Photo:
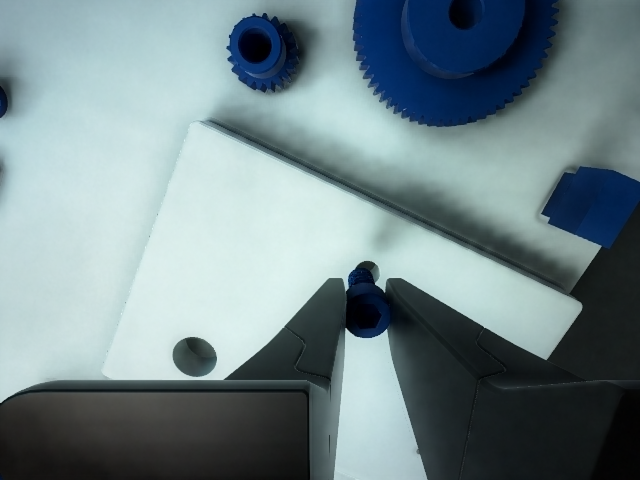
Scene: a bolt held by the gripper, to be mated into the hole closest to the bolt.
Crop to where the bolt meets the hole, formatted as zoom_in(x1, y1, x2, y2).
zoom_in(290, 260, 410, 380)
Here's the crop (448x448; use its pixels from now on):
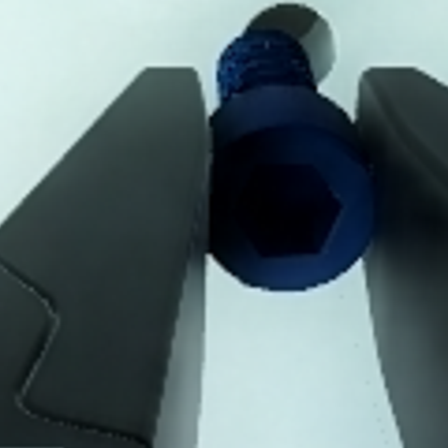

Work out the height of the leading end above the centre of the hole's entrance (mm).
11.5 mm

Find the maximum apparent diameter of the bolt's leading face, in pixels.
94 px

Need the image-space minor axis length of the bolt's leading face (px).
88 px

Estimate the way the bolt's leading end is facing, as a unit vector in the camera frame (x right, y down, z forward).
[0.04, -0.24, 0.97]

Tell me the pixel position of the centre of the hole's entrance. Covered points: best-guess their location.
[288, 49]

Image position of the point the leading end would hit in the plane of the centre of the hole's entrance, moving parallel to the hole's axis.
[254, 27]

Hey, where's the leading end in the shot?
[263, 70]

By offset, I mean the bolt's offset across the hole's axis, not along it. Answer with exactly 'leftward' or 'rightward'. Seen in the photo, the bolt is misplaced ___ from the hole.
leftward

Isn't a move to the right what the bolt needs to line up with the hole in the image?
Yes

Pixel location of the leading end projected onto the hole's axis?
[299, 93]

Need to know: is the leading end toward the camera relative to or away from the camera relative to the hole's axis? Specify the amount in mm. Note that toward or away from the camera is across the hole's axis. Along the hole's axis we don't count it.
Toward, 2.8 mm
